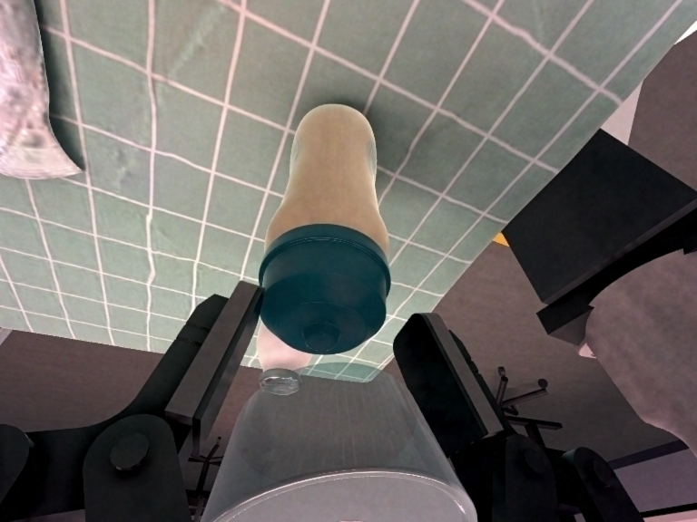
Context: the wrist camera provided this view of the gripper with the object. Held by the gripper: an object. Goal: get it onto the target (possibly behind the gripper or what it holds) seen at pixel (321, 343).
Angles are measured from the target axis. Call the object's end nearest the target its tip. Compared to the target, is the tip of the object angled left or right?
Left.
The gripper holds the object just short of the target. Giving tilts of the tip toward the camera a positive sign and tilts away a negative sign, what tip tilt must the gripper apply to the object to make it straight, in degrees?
+19°
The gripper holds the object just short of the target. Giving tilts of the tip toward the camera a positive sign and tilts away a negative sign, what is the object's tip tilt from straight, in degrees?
-19°
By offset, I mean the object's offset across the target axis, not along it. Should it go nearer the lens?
Yes
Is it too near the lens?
No
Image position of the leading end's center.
(329, 431)
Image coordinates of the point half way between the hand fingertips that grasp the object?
(336, 313)
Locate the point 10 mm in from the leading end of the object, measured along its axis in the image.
(332, 470)
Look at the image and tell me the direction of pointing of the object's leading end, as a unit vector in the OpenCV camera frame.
[-0.13, -0.43, 0.89]
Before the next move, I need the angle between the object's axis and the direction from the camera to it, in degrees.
54
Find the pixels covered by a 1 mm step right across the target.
3.2
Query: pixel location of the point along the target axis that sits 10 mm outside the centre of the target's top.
(319, 373)
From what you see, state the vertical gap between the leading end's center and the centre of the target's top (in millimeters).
24.7
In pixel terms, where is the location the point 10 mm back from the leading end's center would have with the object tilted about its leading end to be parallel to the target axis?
(327, 476)
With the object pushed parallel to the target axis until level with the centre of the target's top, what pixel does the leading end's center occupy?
(332, 347)
